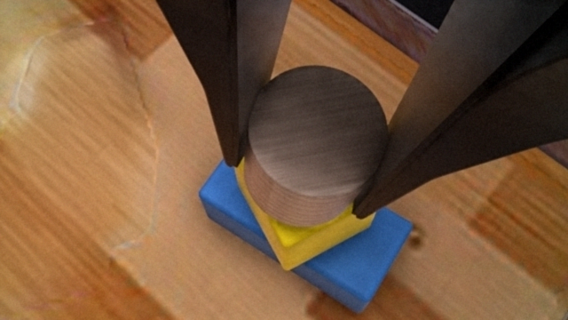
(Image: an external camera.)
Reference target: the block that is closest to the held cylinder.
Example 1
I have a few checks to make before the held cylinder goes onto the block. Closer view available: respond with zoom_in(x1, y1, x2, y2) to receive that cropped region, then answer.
zoom_in(180, 10, 470, 300)
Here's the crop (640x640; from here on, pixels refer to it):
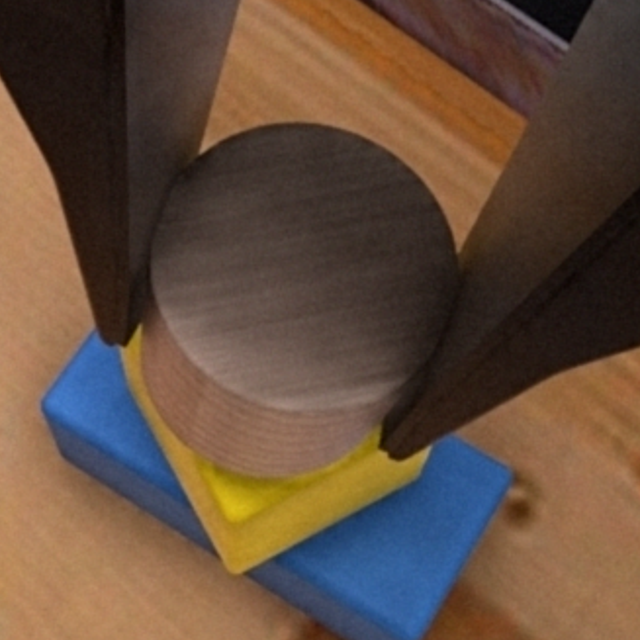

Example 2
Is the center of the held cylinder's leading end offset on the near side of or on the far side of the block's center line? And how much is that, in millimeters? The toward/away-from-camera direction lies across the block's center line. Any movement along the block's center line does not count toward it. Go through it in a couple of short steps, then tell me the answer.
Leading end at (269, 351), block at (277, 351)
Gap along the axis ≈ 6.4 mm
Pushed straight on, it lands at (268, 370)
Its miss has a component of 20.0 px to the near side
Scale that way ≈ 7.6 px/mm
Offset = 20.0 / 7.6 = 2.6 mm
Answer: 2.6 mm to the near side

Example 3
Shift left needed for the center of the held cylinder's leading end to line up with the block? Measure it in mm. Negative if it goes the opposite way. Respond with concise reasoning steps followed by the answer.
Leading end at (269, 351), block at (277, 351)
Gap along the axis ≈ 6.4 mm
Pushed straight on, it lands at (268, 370)
Its miss has a component of 8.0 px left
Scale that way ≈ 8.15 px/mm
Offset = 8.0 / 8.15 = 1.0 mm
Answer: -1.0

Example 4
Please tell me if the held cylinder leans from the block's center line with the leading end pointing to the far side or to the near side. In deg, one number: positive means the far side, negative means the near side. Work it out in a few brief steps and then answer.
Leading end at (269, 351)
20 mm back along its center line: (293, 293)
If it were straight, that would be at (272, 281)
The difference has a component of 9.9 px to the near side
At about 8.78 px/mm, that's 9.9 / 8.78 = 1.1 mm
Its tail end leans asin(1.1 / 20) = 3° that way, so its leading end points to the far side
Answer: 3

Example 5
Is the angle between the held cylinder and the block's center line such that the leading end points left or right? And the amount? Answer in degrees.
6° left

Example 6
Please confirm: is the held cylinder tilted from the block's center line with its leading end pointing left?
yes
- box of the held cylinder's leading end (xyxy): [139, 231, 396, 479]
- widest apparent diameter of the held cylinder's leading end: 259 px
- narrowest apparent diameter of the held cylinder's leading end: 244 px
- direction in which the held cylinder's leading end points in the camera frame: [-0.10, 0.32, 0.94]
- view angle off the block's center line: 21°
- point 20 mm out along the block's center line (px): (281, 284)
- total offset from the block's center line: 2.8 mm
